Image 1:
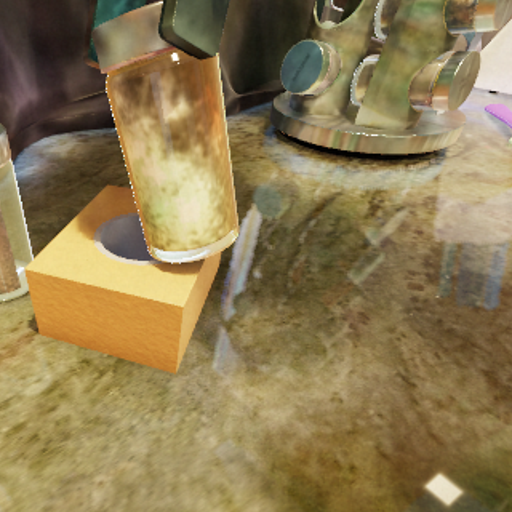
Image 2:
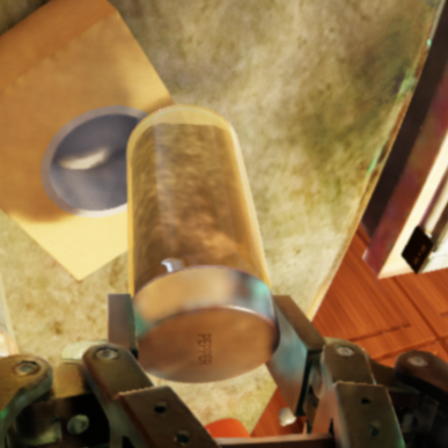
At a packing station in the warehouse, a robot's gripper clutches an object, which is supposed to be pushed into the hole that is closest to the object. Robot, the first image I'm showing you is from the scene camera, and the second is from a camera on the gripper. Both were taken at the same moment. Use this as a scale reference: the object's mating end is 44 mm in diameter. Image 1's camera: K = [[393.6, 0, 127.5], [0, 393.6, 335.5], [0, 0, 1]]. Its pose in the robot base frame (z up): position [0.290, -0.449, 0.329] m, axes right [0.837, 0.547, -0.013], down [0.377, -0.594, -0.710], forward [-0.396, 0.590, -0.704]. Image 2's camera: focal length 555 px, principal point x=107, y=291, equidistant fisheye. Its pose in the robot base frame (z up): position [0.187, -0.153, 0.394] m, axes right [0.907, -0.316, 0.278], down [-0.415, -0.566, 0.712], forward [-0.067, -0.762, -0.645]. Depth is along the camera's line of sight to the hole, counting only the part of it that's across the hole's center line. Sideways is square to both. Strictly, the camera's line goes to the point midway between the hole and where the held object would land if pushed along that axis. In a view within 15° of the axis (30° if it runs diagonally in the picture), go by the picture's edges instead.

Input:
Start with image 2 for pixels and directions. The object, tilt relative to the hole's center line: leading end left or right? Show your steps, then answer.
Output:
Leading end at x=182, y=147
50 mm back along its center line: x=194, y=241
If it were straight, that would be at x=238, y=227
The difference has a component of 45.4 px left
At about 2.99 px/mm, that's 45.4 / 2.99 = 15.2 mm
Its tail end leans asin(15.2 / 50) = 18° that way, so its leading end points right
=> right
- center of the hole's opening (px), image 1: x=143, y=236
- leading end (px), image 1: x=193, y=243
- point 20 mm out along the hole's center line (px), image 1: x=144, y=200
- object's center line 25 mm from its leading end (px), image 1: x=183, y=193
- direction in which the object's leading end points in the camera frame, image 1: [0.27, 0.80, 0.54]
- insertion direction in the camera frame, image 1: [0.01, 0.71, 0.70]
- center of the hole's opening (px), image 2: x=107, y=165
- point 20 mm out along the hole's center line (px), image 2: x=122, y=194
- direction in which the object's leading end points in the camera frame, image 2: [0.02, -0.80, 0.60]
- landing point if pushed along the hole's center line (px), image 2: x=176, y=139
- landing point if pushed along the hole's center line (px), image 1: x=191, y=254
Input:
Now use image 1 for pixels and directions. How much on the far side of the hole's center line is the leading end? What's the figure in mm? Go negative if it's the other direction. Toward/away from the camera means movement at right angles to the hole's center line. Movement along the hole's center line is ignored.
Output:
-15.8
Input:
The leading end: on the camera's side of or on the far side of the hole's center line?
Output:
camera's side
